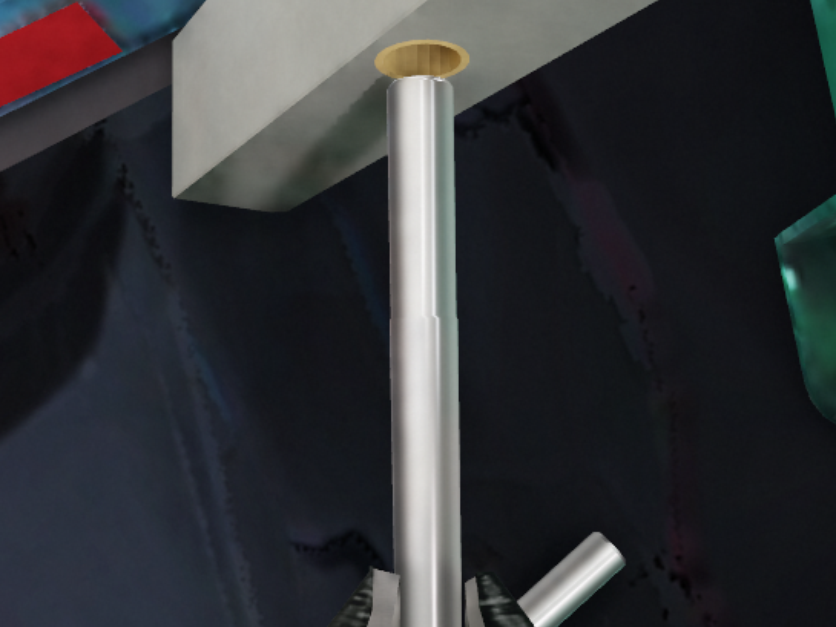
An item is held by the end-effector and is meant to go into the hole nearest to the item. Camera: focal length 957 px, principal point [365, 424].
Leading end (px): [419, 83]
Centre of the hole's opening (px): [421, 61]
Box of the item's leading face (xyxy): [386, 73, 453, 93]
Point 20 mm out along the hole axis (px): [423, 196]
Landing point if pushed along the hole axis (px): [419, 71]

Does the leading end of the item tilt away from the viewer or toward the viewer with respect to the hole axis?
Toward

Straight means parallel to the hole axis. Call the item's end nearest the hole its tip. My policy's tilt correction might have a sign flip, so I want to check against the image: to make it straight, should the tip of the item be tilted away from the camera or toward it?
The tip should be tilted away from the camera.

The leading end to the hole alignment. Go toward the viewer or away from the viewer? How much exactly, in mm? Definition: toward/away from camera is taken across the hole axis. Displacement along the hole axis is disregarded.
3 mm toward

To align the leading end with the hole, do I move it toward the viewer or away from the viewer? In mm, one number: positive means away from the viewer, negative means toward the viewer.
-3
